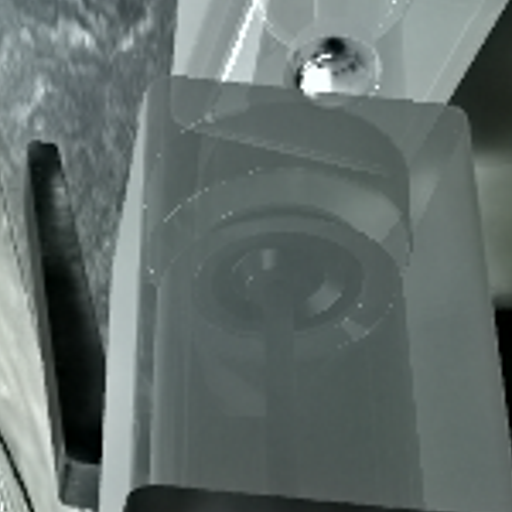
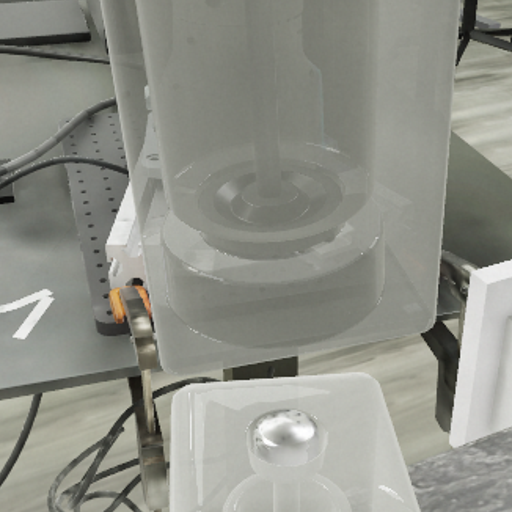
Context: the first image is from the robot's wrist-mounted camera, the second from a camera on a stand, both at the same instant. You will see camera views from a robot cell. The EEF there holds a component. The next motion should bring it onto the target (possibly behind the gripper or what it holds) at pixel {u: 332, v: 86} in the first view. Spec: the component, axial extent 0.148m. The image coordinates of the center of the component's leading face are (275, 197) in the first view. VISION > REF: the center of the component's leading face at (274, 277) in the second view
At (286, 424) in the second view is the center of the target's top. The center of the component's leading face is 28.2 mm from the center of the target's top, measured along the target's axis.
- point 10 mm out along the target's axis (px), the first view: (332, 126)
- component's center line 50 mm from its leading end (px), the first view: (283, 469)
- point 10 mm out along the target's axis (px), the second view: (286, 384)
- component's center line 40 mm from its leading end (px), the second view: (262, 73)
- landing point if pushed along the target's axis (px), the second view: (276, 394)
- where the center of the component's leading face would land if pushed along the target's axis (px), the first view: (278, 78)

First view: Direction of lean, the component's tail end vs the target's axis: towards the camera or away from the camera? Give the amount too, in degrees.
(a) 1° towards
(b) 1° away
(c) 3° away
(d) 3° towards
c

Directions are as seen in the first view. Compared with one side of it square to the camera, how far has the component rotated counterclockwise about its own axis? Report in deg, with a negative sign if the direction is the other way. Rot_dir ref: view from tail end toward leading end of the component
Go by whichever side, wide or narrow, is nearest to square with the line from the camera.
-14

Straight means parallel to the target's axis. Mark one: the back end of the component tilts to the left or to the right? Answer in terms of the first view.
right

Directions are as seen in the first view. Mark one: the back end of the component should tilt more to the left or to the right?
left

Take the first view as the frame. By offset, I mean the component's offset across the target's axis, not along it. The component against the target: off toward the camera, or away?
toward the camera

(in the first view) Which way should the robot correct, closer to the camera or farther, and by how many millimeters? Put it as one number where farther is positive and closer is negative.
+2.3 mm

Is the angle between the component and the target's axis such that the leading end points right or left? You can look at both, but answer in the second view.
right

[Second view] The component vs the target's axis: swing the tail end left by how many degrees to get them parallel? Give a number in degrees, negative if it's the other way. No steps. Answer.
-2

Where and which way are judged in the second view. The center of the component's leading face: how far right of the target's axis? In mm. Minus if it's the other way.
-1.9
